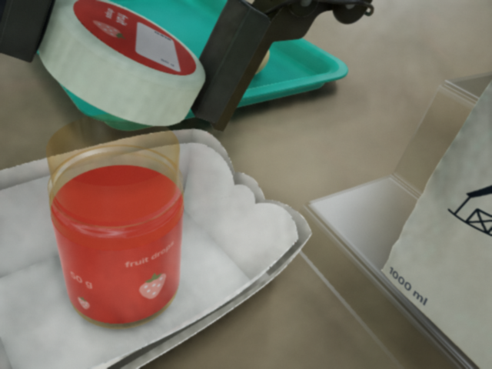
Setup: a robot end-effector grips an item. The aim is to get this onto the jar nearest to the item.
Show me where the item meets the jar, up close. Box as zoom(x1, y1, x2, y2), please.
zoom(10, 0, 250, 240)
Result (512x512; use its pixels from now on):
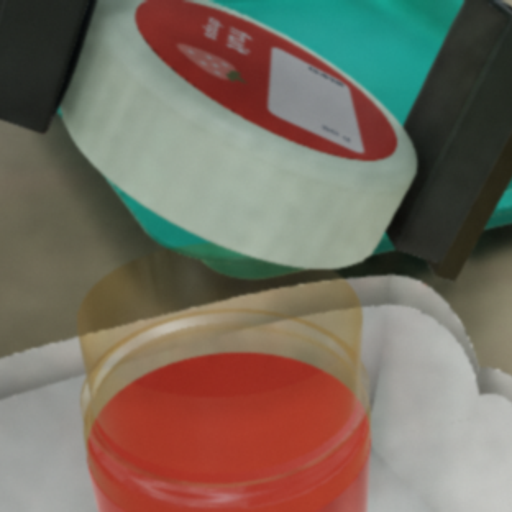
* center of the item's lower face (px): (232,169)
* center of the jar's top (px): (225,310)
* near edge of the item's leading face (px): (238,254)
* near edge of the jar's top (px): (230,397)
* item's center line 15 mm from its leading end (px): (266,92)
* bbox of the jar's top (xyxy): [75, 241, 362, 397]
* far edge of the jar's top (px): (220,240)
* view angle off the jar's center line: 55.9°
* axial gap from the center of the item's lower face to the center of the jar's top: 20.0 mm
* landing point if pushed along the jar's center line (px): (239,268)
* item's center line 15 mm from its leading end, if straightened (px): (226,82)

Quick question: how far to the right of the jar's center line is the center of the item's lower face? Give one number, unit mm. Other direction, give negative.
3.0

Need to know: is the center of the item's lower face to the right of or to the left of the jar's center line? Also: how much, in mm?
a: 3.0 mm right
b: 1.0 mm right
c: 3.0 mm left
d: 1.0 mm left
a

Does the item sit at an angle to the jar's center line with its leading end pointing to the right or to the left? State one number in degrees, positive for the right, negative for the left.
-24.7

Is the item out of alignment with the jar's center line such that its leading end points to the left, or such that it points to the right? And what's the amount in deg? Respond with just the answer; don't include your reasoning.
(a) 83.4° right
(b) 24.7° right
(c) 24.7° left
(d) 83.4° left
c

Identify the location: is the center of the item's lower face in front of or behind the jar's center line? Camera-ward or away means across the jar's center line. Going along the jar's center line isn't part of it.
behind
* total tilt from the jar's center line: 24.8°
